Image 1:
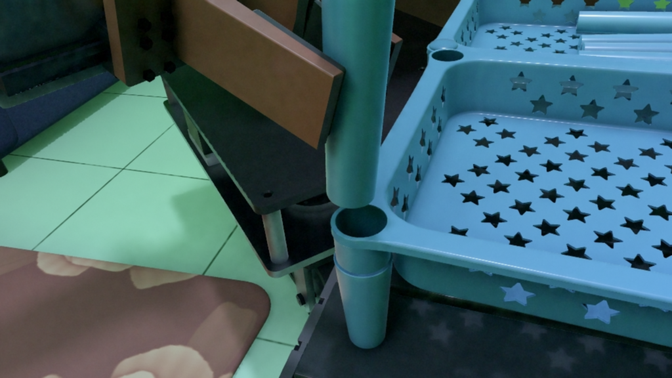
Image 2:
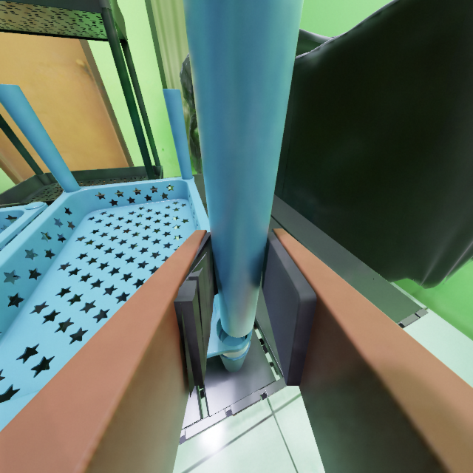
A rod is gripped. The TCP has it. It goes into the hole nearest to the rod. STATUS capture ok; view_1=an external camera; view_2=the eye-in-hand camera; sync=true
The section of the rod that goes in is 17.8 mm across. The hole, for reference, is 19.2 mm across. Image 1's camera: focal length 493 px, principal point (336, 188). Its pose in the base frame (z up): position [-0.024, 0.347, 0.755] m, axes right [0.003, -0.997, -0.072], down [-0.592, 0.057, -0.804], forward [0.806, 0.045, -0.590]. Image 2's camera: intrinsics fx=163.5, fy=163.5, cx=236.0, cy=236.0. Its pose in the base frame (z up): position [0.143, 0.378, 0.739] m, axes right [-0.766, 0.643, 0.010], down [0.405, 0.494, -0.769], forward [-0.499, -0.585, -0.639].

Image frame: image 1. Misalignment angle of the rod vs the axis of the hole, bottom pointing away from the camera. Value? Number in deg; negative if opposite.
3.6

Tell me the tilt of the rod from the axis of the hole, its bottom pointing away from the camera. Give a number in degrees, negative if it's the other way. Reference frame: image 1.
3.6

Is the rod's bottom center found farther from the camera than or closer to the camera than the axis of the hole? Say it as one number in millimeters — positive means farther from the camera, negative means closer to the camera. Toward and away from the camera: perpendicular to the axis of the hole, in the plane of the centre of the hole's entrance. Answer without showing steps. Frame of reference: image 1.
-0.7

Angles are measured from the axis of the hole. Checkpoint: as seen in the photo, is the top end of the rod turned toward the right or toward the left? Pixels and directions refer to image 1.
right

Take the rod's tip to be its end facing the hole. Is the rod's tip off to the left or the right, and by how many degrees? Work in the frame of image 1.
The left, 4.6°

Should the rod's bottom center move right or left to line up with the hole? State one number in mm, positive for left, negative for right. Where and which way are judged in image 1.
-3.2

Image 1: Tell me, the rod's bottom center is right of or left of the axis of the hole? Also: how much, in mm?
left, 3.2 mm

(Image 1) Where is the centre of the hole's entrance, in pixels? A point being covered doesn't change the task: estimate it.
(361, 219)

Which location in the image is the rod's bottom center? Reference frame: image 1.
(351, 194)

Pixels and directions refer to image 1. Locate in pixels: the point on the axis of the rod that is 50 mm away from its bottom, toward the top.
(355, 64)

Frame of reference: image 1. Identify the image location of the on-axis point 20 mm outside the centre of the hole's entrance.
(358, 175)

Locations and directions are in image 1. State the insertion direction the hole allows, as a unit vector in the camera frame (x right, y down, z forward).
[0.07, 0.80, 0.59]

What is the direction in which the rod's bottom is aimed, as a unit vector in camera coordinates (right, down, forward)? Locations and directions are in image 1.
[-0.01, 0.77, 0.64]

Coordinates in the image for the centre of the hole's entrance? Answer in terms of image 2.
(232, 327)

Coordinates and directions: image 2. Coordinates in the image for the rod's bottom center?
(237, 321)

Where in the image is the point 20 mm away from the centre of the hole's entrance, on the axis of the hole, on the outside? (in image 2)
(232, 311)

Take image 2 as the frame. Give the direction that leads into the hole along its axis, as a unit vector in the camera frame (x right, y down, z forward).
[-0.01, 0.77, 0.64]

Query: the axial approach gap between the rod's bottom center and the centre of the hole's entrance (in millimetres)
12.8 mm

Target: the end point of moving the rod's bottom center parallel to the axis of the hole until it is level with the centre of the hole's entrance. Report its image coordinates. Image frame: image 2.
(237, 330)

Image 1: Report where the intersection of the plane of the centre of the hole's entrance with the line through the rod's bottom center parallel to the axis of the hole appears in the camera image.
(352, 221)

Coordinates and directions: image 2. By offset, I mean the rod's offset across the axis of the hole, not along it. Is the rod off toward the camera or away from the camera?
toward the camera

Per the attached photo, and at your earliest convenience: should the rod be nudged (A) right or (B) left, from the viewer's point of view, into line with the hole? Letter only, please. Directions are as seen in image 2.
B
